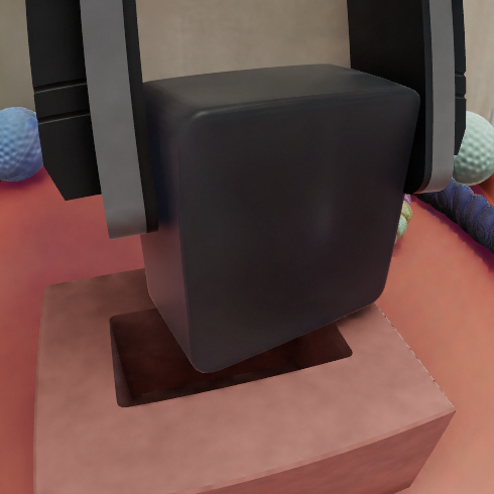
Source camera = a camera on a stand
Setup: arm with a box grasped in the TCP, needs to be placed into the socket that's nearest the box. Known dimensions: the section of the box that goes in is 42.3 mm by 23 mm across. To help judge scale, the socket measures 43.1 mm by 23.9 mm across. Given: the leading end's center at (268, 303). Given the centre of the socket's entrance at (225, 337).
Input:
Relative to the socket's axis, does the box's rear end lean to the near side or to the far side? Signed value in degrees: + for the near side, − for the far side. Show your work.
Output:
Leading end at (268, 303)
30 mm back along its center line: (278, 159)
If it were straight, that would be at (274, 158)
The difference has a component of 0.6 px to the near side
At about 2.31 px/mm, that's 0.6 / 2.31 = 0.3 mm
Its rear end leans asin(0.3 / 30) = 1° that way, so its leading end points to the far side
Answer: 1
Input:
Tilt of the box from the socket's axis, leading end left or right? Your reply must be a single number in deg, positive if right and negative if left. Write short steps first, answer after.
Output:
Leading end at (268, 303)
30 mm back along its center line: (278, 159)
If it were straight, that would be at (274, 158)
The difference has a component of 3.4 px right
At about 6.27 px/mm, that's 3.4 / 6.27 = 0.5 mm
Its rear end leans asin(0.5 / 30) = 1° that way, so its leading end points left
Answer: -1
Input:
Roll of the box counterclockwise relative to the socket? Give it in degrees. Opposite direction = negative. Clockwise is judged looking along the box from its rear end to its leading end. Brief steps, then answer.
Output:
Across its leading end, its midline runs from (174, 338) to (346, 273)
Matched to the socket, that would run from (167, 321) to (358, 286)
So it's rolled about 13° counterclockwise
Answer: 13
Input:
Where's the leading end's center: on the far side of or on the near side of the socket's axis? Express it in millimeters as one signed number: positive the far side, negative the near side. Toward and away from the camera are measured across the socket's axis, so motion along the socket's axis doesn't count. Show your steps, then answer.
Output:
Leading end at (268, 303), socket at (225, 337)
Gap along the axis ≈ 2.5 mm
Pushed straight in, it lands at (268, 312)
Its miss has a component of 24.9 px to the far side
Scale that way ≈ 3.51 px/mm
Offset = 24.9 / 3.51 = 7.1 mm
Answer: 7.1
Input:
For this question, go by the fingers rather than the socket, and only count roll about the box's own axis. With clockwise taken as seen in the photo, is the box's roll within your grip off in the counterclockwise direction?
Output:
Yes
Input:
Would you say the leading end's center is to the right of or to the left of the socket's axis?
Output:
Right
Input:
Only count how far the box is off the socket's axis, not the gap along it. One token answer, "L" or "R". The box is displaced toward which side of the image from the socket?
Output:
R
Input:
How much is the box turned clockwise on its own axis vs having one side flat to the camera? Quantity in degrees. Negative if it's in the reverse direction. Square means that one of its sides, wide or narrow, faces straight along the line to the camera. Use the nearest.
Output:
-35
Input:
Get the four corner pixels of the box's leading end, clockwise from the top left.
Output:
(151, 302), (314, 248), (381, 302), (201, 381)
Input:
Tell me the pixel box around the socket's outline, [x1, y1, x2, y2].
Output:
[108, 280, 355, 409]
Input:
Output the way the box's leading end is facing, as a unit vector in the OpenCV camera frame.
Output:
[-0.02, 0.79, 0.61]
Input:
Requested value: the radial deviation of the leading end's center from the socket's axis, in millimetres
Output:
10.9 mm
